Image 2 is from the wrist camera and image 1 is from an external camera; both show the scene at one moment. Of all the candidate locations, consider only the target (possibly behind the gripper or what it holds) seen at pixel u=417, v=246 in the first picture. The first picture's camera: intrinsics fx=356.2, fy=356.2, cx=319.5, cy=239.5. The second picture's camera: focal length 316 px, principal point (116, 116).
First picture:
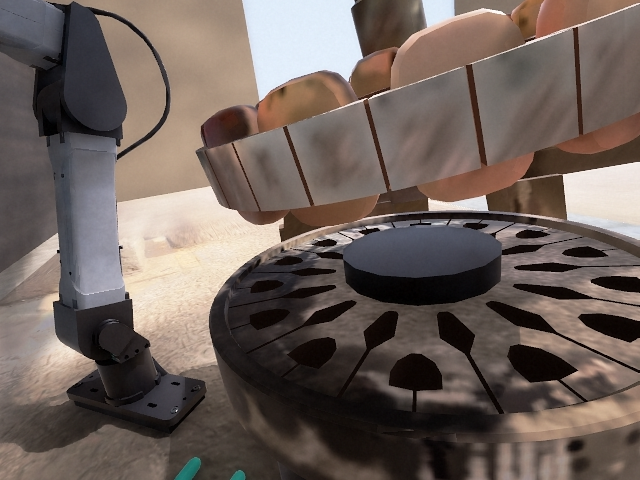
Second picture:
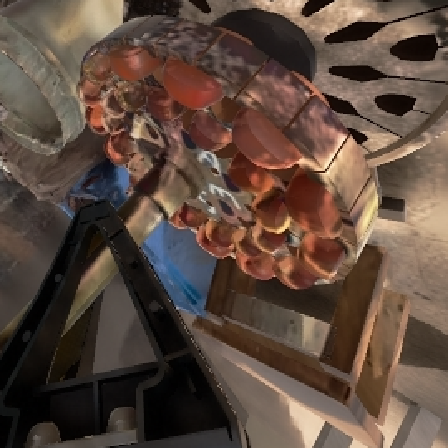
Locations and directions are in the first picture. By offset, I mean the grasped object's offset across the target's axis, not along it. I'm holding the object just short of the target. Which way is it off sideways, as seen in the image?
Right.
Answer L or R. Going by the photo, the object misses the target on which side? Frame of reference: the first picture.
R
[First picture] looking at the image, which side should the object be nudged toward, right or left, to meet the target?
left
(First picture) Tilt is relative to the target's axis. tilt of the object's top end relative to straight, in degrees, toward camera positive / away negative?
+7°
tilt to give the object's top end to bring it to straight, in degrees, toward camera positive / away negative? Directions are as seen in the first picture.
-7°
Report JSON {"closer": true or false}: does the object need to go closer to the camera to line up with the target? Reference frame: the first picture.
{"closer": false}
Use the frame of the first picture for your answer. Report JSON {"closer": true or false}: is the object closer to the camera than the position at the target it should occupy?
{"closer": true}
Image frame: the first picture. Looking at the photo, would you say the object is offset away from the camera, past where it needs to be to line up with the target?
No
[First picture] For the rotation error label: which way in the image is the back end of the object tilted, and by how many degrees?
Left, 9°
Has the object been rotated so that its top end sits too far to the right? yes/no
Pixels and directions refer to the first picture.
no
